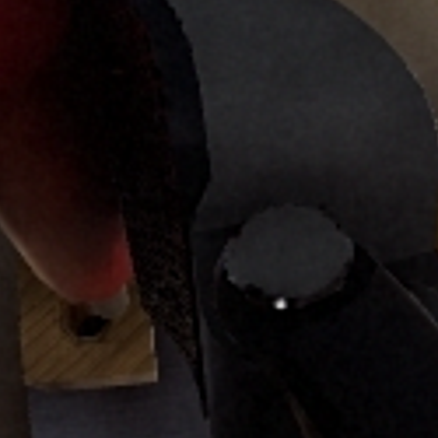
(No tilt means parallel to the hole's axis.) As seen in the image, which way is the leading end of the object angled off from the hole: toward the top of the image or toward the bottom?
bottom

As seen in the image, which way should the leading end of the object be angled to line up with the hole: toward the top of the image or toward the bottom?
top

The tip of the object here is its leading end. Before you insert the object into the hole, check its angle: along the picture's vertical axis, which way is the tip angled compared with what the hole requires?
Down

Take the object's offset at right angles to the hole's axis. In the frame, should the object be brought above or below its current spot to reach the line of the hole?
Below

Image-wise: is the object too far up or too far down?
Too far up

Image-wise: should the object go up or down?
Down

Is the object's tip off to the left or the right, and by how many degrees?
The right, 2°

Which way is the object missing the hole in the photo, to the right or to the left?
It's missing it to the right.

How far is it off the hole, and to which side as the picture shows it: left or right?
6 mm to the right

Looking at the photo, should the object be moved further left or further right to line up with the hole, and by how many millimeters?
Further left, 6 mm
